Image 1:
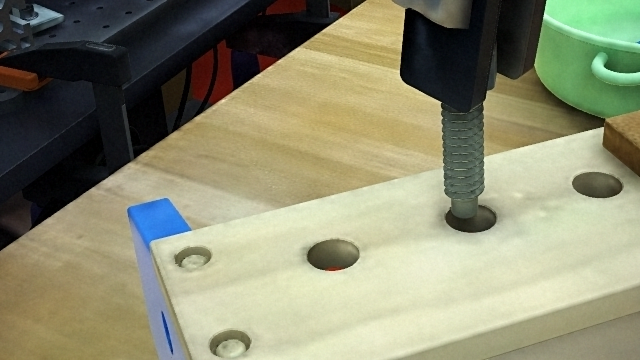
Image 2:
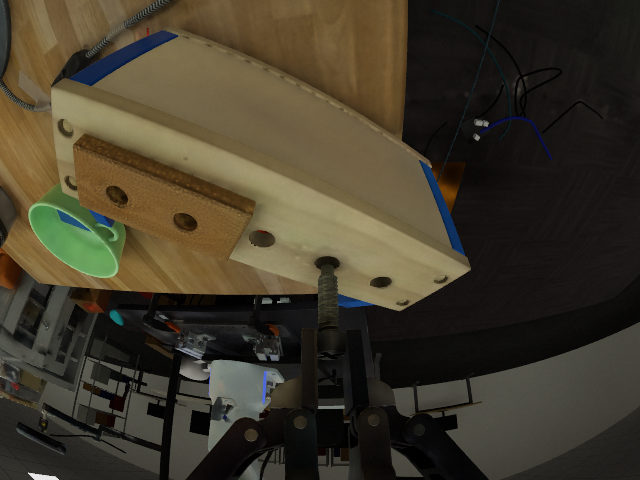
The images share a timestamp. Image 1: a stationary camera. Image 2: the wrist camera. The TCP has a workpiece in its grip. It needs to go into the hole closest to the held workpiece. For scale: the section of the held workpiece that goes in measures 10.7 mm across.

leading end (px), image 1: x=464, y=211
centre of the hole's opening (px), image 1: x=470, y=217
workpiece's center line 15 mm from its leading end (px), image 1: x=463, y=166
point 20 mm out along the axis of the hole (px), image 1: x=472, y=155
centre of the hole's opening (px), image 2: x=327, y=263
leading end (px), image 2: x=327, y=267
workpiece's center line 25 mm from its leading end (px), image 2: x=328, y=307
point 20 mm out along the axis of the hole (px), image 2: x=327, y=295
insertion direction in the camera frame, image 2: [0.01, -0.77, 0.63]
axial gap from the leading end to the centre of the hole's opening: 1.1 mm
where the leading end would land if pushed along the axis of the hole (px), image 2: x=327, y=265
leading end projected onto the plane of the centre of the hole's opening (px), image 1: x=464, y=215
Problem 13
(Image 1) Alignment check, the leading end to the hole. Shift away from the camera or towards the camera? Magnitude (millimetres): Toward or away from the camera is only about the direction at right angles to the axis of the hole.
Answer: 1.0 mm towards
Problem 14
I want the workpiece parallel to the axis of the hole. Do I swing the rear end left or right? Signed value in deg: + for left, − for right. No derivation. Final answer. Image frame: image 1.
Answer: -2
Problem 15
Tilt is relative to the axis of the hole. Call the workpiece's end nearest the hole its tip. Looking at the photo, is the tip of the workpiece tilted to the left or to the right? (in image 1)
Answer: To the right.
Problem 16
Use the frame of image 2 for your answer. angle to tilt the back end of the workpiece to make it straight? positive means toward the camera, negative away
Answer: +2°
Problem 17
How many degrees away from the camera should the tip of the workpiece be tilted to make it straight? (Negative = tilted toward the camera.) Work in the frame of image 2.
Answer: 2°
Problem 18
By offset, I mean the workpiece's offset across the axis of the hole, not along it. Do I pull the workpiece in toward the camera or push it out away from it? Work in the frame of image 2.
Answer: Pull it in toward the camera, 1.9 mm.
